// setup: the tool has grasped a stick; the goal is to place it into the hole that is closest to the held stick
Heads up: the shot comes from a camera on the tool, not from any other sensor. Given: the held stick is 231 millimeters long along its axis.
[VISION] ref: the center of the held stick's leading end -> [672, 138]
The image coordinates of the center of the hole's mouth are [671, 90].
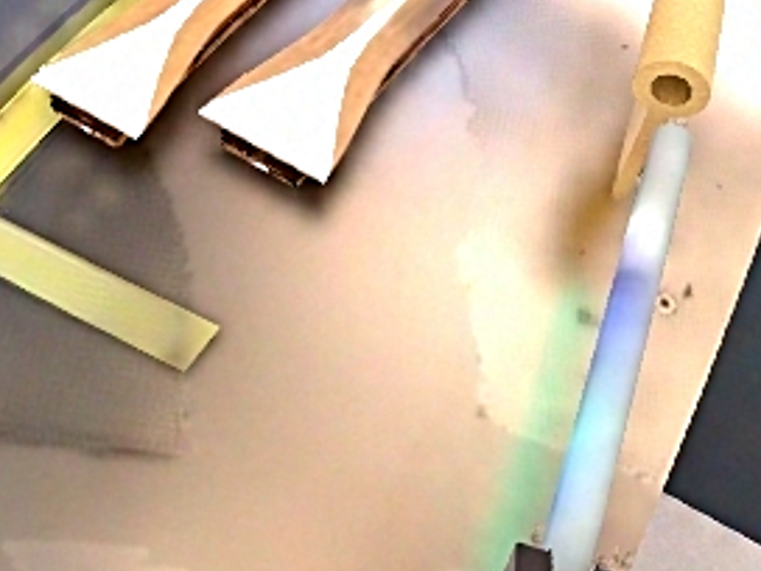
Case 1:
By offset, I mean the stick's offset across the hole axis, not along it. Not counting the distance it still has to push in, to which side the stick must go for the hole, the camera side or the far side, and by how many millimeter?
To the camera side, 9.1 mm.
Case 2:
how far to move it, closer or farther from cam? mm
closer, 9.1 mm
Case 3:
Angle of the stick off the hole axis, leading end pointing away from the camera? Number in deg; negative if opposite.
-1
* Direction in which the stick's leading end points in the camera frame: [0.24, -0.86, 0.45]
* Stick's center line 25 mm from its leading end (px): [658, 197]
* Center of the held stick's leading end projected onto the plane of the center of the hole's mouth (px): [678, 112]
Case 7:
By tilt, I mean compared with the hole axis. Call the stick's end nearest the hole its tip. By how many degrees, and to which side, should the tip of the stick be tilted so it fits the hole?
2° to the left
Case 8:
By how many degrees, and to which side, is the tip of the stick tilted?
2° to the right
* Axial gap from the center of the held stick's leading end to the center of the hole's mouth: 11.9 mm
